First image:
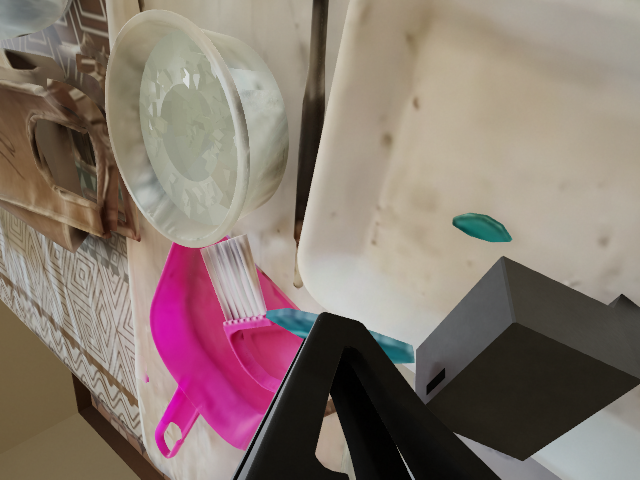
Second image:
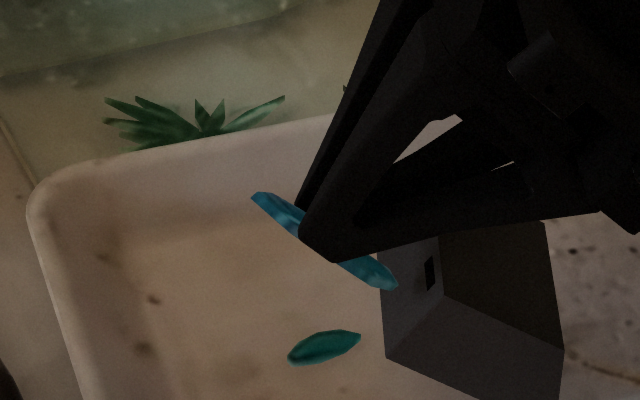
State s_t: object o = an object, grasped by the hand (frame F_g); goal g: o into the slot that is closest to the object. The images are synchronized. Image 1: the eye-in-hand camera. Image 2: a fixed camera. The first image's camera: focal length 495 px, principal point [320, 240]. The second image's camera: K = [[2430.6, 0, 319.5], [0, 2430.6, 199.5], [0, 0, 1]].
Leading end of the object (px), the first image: [415, 358]
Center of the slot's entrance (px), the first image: [435, 381]
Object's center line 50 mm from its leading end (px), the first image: [270, 313]
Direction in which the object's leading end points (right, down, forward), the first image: [0.92, 0.32, 0.24]
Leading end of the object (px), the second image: [394, 286]
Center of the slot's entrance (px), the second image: [429, 272]
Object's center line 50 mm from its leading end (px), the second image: [256, 195]
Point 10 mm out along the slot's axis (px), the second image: [399, 258]
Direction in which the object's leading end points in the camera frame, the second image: [0.73, 0.49, 0.47]
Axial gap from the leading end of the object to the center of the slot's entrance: 6.3 mm
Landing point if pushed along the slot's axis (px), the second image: [413, 294]
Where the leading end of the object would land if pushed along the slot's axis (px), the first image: [432, 365]
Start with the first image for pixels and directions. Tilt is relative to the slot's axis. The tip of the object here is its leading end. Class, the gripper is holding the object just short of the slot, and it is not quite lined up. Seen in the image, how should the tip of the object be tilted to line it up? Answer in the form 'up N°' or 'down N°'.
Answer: down 6.0°
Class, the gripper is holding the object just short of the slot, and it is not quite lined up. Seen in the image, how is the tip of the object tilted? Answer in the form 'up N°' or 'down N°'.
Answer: up 6.0°
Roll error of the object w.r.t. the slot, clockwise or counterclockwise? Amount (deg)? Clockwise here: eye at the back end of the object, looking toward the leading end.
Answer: Counterclockwise, 4.8°
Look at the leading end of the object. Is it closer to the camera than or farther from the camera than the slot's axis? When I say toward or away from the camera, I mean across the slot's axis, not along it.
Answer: Farther
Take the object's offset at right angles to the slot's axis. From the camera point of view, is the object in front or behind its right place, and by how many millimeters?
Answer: Behind, 6.5 mm
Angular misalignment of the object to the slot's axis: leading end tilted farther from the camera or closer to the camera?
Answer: Farther
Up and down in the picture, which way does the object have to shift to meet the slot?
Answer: Down
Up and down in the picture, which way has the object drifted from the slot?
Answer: Up
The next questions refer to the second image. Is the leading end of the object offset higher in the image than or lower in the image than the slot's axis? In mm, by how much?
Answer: Lower, 7.1 mm
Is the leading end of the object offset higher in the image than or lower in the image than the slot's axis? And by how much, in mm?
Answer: Lower, 7.1 mm
